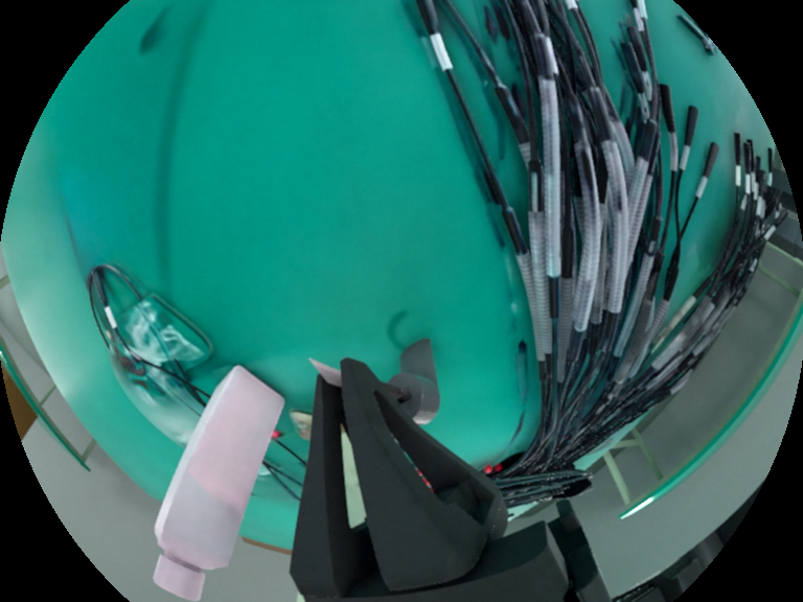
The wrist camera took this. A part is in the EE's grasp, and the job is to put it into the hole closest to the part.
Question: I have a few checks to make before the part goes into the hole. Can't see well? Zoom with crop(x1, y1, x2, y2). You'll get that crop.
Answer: crop(340, 330, 450, 440)
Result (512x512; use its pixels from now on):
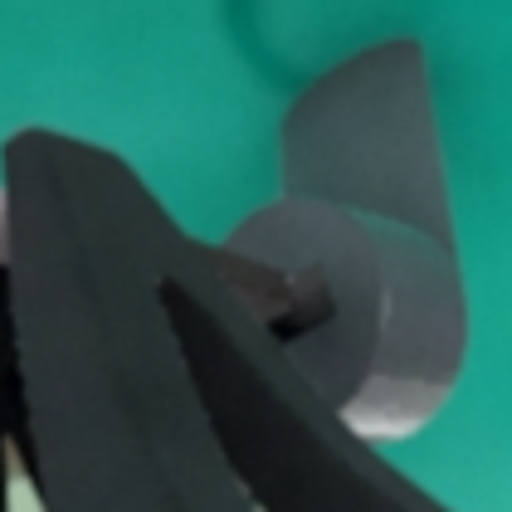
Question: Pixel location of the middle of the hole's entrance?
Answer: (283, 314)
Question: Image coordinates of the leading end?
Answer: (257, 310)
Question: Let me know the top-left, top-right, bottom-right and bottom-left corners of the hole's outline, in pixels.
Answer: (232, 314), (319, 259), (337, 313), (248, 366)
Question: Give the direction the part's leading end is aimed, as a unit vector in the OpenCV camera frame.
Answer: [0.46, 0.44, 0.78]
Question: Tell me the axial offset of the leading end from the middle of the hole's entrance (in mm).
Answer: 3.8
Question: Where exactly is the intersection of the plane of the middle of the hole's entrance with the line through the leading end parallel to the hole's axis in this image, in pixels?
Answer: (280, 315)
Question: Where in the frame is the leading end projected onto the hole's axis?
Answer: (261, 309)
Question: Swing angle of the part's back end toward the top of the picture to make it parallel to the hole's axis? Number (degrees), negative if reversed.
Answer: -3
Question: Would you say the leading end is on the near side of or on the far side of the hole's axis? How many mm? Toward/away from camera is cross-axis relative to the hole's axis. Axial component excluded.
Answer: 0.4 mm to the far side
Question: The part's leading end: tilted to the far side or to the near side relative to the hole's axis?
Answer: Far side
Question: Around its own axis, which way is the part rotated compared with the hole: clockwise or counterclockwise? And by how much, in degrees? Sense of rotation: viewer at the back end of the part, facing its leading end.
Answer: 1° counterclockwise
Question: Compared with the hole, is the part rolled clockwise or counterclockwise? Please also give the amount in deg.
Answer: 1° counterclockwise
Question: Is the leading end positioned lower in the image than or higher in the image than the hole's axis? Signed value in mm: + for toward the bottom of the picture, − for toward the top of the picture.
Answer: 0.2
